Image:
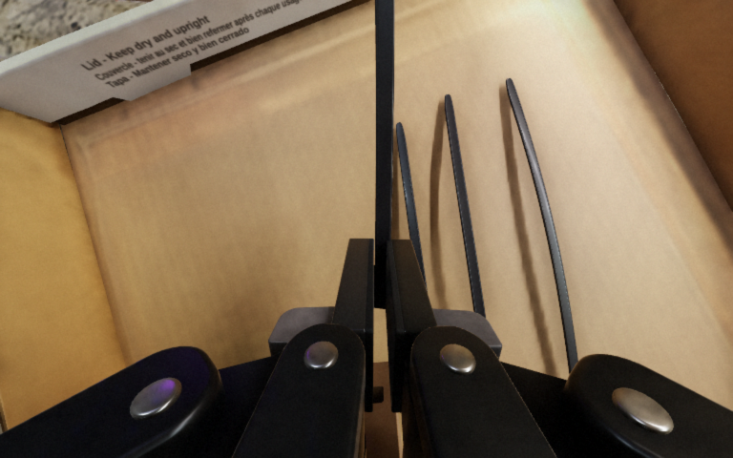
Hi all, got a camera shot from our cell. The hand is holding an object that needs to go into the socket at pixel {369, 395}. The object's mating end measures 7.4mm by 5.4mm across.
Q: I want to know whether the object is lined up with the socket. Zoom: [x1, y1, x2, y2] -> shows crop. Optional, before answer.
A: [310, 130, 610, 430]
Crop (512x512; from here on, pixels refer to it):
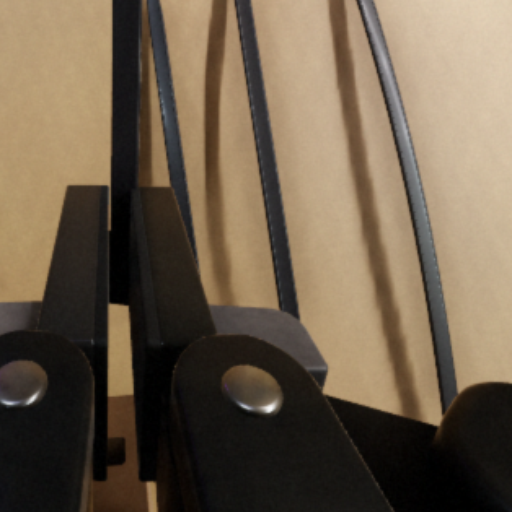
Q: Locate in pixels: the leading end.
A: (121, 299)
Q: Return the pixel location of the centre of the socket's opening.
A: (100, 452)
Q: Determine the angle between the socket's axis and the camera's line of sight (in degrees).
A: 51 degrees
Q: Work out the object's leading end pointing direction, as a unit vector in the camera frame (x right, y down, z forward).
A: [0.03, 0.97, 0.26]
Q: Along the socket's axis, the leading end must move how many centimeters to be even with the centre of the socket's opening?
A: 2.9 cm
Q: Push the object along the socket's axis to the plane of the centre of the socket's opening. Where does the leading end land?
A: (139, 445)
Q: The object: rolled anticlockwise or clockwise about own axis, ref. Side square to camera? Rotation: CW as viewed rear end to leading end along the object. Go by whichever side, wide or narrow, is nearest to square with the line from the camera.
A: clockwise
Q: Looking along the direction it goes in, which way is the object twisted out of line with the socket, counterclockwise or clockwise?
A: It's twisted 12° clockwise out of line.
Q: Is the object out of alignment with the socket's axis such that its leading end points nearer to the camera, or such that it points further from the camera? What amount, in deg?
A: further, 9 degrees
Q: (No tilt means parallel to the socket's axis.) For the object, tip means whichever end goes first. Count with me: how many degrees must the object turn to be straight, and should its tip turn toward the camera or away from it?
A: 9 degrees, toward the camera.
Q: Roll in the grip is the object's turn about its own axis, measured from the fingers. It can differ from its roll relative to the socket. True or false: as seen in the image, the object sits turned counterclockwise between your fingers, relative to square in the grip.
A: False
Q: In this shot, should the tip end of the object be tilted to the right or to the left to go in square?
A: It should be tilted to the right.
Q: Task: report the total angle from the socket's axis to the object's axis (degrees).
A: 10 degrees
